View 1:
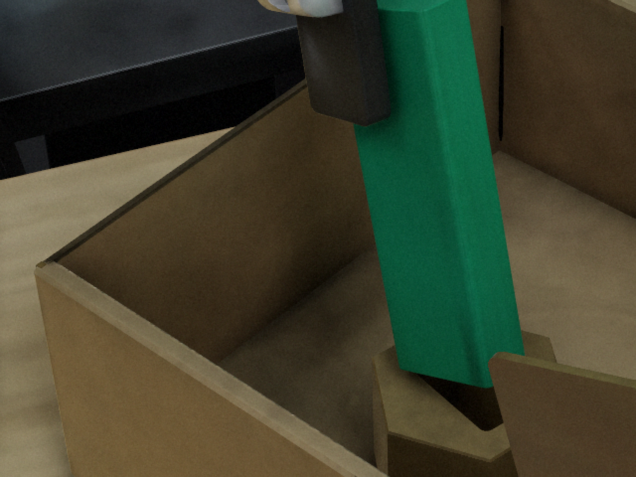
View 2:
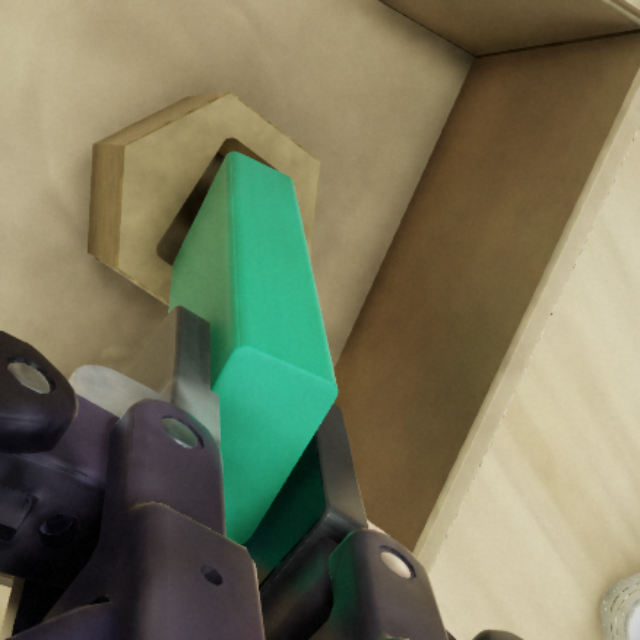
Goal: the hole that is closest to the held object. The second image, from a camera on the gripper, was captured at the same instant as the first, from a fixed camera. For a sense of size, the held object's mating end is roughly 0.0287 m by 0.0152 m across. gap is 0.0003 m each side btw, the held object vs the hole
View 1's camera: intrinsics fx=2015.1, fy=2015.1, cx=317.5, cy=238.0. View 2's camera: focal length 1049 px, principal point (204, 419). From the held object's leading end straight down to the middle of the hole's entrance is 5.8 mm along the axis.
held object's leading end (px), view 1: (462, 366)
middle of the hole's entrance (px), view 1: (470, 383)
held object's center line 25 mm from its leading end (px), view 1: (444, 268)
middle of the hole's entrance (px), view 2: (220, 214)
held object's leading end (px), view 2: (232, 225)
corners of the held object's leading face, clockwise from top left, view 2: (229, 147), (296, 179), (234, 297), (169, 269)
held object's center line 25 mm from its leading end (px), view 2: (233, 270)
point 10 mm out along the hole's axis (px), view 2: (234, 218)
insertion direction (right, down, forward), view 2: [-0.28, -0.25, 0.93]
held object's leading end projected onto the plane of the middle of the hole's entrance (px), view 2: (223, 223)
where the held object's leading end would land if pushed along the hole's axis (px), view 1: (462, 383)
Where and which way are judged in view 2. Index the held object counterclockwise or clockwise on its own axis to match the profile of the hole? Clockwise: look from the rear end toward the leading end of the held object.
clockwise
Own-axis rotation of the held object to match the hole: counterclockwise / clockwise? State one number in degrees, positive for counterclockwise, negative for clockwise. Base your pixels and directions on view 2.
-11
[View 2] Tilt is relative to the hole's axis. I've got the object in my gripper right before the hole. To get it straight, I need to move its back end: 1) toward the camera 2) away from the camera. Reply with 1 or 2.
2
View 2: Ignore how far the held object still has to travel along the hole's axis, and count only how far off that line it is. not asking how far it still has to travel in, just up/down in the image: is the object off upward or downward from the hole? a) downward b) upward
a
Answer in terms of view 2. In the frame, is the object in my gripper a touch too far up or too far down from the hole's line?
down
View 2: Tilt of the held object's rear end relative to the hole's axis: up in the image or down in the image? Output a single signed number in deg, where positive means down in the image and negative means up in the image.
18
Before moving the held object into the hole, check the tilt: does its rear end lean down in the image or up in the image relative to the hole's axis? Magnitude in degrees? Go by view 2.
18 deg down
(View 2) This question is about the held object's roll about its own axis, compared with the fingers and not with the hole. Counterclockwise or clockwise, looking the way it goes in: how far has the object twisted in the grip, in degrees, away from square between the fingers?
counterclockwise, 10 degrees
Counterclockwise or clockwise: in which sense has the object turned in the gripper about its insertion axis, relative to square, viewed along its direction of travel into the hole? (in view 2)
Counterclockwise
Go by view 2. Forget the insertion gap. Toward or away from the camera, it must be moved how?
Toward the camera
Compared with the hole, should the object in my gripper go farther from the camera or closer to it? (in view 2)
It should go closer to the camera.
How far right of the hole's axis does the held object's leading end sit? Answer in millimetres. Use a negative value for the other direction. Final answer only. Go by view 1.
-1.9
